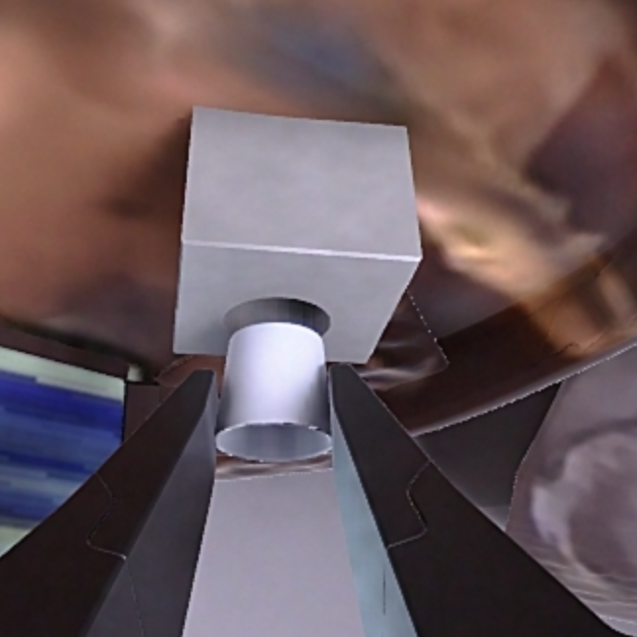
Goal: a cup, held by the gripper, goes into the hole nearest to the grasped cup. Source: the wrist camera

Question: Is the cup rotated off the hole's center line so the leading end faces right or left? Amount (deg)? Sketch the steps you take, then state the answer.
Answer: Leading end at (276, 342)
10 mm back along its center line: (275, 392)
If it were straight, that would be at (276, 391)
The difference has a component of 0.8 px left
At about 5.39 px/mm, that's 0.8 / 5.39 = 0.1 mm
Its tail end leans asin(0.1 / 10) = 1° that way, so its leading end points right
Final answer: right, 1°
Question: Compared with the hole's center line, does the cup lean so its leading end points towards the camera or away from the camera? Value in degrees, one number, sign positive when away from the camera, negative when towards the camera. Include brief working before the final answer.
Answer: If it were straight, the cup would be seen about 64° from end-on
It's seen about 65° from end-on
Its tail end leans 65 - 64 = 1° away from the camera, so its leading end points towards the camera
Final answer: -1
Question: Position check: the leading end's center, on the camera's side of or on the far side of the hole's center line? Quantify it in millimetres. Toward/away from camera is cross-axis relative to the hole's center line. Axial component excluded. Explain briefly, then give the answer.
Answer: Leading end at (276, 342), hole at (276, 323)
Gap along the axis ≈ 6.1 mm
Pushed straight in, it lands at (276, 314)
Its miss has a component of 9.7 px towards the camera
Scale that way ≈ 2.33 px/mm
Offset = 9.7 / 2.33 = 4.2 mm
Final answer: camera's side, 4.2 mm
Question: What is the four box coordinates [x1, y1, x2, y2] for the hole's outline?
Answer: [222, 297, 331, 347]
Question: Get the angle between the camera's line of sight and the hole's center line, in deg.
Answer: 63°
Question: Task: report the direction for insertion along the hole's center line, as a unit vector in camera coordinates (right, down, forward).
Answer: [-0.02, -0.80, 0.61]
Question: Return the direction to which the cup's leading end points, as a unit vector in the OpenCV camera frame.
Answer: [0.00, -0.81, 0.59]
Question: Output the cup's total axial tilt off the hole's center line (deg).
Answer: 1°
